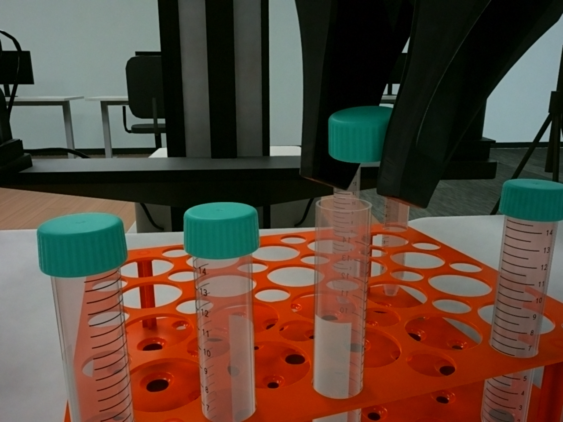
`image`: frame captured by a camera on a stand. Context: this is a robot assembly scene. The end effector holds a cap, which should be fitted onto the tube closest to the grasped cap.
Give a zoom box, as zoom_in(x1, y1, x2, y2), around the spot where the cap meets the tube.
zoom_in(280, 60, 470, 250)
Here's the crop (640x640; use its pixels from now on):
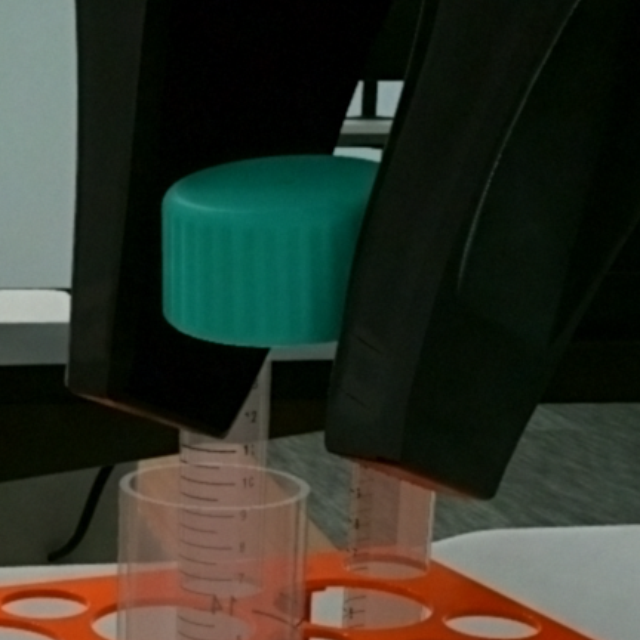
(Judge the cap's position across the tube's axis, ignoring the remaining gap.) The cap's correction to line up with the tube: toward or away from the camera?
Away
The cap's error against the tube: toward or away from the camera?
Toward
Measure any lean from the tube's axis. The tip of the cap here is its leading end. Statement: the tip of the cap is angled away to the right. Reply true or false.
true
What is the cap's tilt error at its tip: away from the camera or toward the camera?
The tip is off by 11° away from the camera.
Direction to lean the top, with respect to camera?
Away from the camera.
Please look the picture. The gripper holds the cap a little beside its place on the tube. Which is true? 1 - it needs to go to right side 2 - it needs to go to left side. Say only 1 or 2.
2
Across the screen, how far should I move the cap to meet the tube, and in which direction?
5.7 mm to the left
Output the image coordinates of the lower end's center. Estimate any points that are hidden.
(288, 304)
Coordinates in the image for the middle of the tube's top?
(214, 485)
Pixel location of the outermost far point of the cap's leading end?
(285, 267)
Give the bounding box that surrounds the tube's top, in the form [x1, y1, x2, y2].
[120, 463, 309, 509]
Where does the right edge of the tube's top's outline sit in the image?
(310, 488)
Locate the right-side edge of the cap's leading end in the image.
(416, 298)
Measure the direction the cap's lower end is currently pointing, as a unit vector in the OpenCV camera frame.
[0.10, 0.90, 0.42]
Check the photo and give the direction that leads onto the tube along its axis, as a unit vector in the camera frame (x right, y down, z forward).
[0.00, 0.96, 0.26]
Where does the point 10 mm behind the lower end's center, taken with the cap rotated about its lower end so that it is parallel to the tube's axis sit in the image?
(293, 185)
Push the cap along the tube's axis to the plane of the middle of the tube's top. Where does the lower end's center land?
(279, 490)
